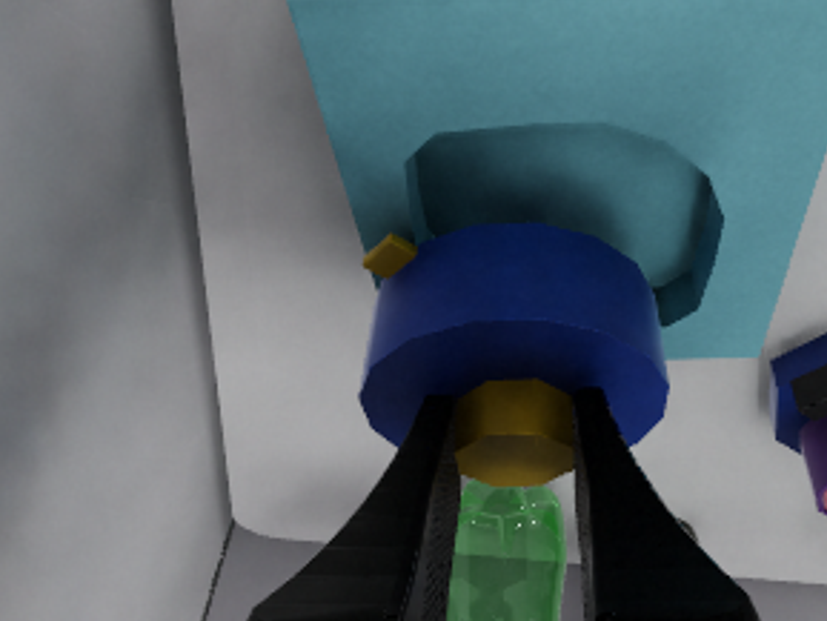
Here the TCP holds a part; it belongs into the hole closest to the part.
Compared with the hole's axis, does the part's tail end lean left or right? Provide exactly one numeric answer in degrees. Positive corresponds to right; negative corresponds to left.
1
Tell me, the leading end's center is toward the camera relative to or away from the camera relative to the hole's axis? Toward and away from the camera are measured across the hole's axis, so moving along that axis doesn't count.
away
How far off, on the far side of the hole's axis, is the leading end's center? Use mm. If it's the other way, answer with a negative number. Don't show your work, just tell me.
23.5
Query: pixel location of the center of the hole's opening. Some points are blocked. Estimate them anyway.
[567, 244]
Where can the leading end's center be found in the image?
[515, 316]
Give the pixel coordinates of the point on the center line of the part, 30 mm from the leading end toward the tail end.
[515, 423]
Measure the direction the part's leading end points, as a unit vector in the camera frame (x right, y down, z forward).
[-0.02, -0.74, 0.67]
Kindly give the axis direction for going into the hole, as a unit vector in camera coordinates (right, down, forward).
[-0.01, -0.73, 0.69]
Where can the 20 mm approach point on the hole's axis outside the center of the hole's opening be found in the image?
[570, 311]
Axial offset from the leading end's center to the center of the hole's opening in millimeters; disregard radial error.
3.5 mm
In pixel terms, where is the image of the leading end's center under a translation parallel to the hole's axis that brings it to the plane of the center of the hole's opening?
[515, 305]
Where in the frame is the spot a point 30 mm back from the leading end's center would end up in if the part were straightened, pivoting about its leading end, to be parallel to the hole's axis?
[513, 422]
